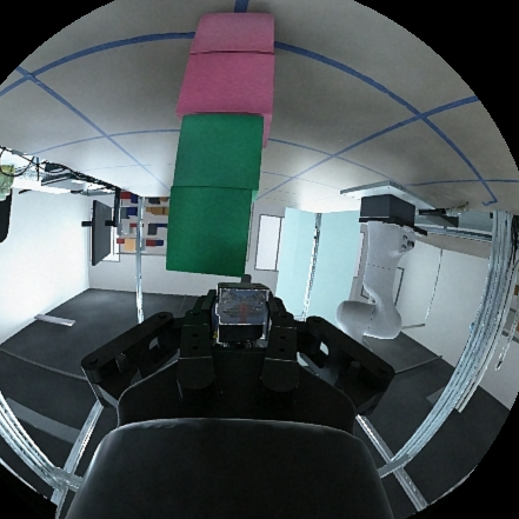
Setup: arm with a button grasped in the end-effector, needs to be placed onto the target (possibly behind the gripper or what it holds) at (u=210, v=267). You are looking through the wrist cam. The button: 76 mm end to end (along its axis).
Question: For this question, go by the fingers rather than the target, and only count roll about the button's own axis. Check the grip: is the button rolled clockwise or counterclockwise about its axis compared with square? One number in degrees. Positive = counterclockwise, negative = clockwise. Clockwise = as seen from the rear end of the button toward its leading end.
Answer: -7

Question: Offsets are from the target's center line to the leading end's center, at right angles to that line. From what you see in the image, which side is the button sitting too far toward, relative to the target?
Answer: The right

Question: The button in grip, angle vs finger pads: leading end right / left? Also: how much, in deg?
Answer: right, 1 deg

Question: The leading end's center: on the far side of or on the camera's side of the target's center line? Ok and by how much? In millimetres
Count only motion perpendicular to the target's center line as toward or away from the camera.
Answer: Unclear from this view: somewhere between 16.0 mm to the camera's side and 1.0 mm to the far side. I'd look again from closer, or from another side.

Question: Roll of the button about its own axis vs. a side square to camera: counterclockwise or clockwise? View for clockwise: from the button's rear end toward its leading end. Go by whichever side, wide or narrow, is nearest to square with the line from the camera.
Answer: clockwise

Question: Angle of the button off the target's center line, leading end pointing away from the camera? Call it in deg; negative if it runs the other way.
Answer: 7

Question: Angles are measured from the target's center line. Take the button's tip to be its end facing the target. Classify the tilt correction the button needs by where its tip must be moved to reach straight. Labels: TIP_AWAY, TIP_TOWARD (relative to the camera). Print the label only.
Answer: TIP_TOWARD

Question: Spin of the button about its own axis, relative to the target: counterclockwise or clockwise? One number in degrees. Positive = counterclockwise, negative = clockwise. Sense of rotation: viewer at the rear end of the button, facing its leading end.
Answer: -8

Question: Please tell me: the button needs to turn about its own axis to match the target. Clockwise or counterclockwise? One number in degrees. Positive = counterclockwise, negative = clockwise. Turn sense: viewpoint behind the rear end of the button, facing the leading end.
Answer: 8

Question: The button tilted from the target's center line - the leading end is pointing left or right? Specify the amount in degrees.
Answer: left, 3 deg

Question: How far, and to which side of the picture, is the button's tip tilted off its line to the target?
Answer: 3° to the left
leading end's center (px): (242, 285)
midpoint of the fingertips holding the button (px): (239, 305)
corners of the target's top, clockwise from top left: (165, 270), (187, 259), (245, 264), (244, 278)
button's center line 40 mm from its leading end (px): (239, 338)
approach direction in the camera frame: [0.09, -0.97, -0.24]
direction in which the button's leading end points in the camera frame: [0.04, -0.99, -0.12]
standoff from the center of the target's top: 10.6 mm
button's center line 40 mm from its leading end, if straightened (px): (237, 335)
